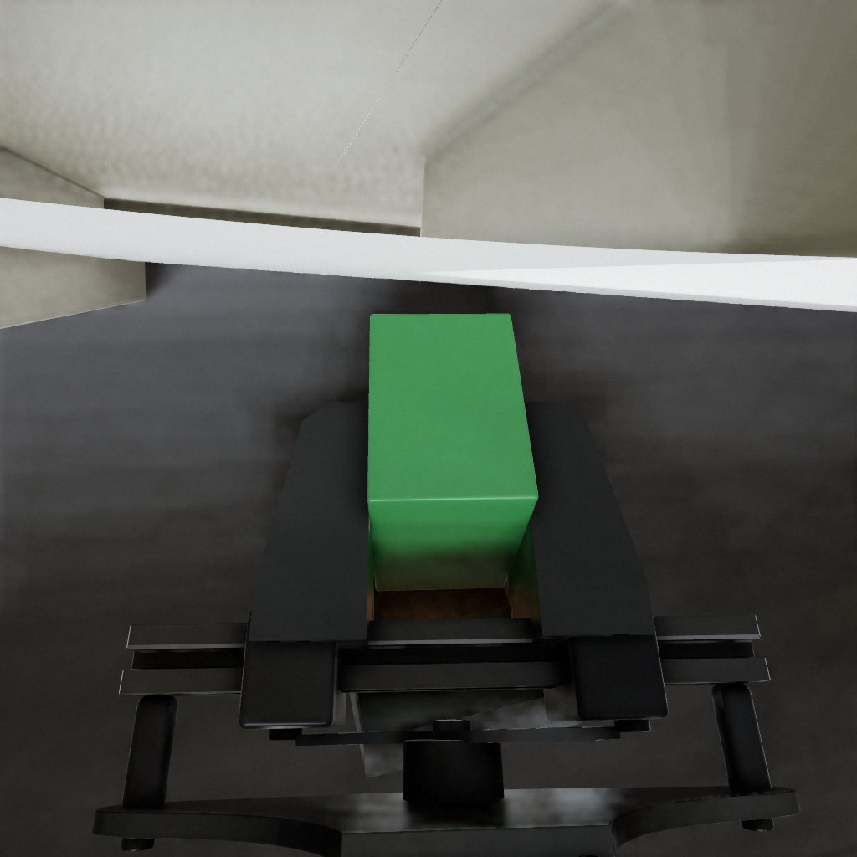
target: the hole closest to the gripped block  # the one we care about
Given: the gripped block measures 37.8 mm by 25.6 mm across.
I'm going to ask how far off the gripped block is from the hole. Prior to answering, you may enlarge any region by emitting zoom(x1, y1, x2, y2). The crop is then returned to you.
zoom(220, 340, 650, 770)
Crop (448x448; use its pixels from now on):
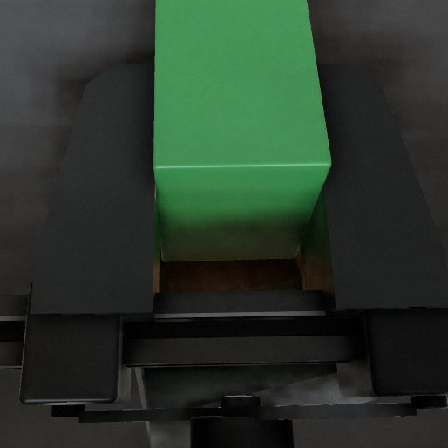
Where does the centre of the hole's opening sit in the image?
(222, 196)
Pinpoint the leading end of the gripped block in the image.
(224, 171)
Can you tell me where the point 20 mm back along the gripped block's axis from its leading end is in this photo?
(229, 121)
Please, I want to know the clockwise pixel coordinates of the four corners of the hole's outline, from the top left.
(136, 131), (261, 111), (322, 272), (173, 304)
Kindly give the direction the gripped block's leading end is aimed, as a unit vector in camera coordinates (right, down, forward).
[-0.04, 0.56, 0.83]
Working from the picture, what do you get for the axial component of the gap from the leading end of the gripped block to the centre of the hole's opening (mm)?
5.7 mm
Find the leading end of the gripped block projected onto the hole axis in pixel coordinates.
(223, 181)
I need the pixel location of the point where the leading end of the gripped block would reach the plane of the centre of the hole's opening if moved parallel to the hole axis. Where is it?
(223, 187)
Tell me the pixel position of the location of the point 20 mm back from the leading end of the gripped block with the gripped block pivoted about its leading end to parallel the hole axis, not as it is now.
(230, 108)
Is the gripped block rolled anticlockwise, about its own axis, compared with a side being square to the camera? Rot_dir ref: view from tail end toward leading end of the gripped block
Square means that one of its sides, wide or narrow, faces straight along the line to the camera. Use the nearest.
Yes
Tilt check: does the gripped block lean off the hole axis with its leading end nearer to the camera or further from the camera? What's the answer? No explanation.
Further
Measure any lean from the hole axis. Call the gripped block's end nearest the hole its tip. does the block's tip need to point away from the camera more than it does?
no
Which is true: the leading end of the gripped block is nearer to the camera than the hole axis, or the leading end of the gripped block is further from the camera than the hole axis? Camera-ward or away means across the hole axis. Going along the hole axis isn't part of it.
Further
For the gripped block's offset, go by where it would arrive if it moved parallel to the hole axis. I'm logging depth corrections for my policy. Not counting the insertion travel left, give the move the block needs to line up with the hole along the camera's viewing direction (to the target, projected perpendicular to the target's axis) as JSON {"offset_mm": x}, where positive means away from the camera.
{"offset_mm": -2.4}
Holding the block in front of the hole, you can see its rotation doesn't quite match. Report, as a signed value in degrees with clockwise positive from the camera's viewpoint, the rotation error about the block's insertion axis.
+11 degrees
